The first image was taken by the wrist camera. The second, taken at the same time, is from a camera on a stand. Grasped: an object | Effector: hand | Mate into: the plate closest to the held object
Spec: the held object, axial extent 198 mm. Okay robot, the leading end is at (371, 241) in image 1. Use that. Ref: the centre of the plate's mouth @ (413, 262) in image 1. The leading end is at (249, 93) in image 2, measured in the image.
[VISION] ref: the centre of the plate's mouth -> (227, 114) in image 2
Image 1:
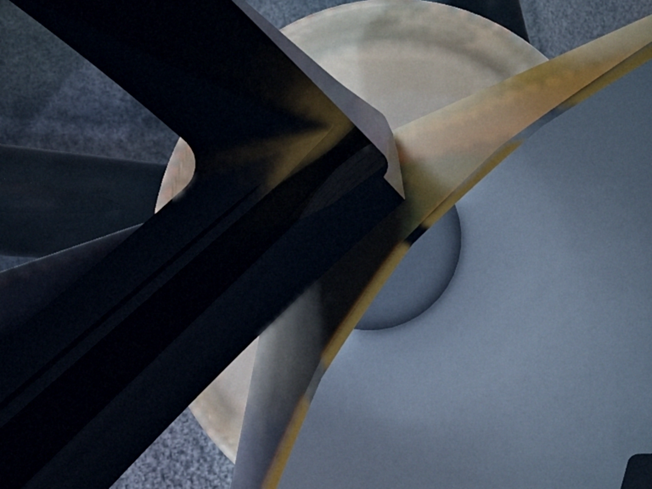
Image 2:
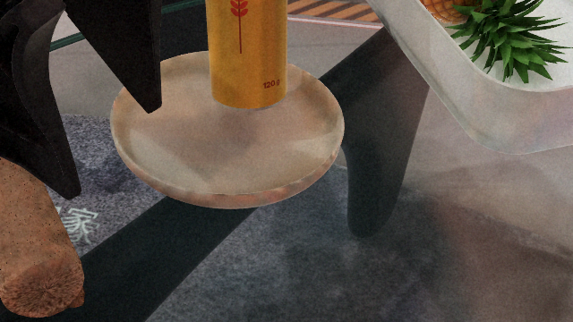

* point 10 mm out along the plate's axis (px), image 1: (422, 263)
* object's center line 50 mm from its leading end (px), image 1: (399, 263)
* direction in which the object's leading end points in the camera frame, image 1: [-0.06, -0.12, 0.99]
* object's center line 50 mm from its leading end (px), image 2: (247, 39)
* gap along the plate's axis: 14.2 mm
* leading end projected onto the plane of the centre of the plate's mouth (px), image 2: (249, 105)
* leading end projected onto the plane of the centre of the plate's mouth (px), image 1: (361, 241)
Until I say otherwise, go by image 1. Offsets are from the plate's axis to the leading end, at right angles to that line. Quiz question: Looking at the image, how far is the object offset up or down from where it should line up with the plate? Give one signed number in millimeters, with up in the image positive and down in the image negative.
+7.3 mm
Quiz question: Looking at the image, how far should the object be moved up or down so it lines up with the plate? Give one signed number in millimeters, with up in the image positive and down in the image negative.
-7.3 mm
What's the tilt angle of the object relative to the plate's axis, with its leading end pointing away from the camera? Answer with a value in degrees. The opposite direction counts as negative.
6
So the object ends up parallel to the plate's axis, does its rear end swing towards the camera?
no
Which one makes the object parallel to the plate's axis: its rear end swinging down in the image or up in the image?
up
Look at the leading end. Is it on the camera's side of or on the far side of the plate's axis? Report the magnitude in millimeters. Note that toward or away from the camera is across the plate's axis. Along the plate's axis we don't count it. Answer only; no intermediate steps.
camera's side, 20.6 mm
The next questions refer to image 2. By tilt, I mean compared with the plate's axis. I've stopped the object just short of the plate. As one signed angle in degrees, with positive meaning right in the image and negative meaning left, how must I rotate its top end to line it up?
2°
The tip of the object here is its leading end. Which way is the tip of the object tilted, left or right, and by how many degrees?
Right, 2 degrees
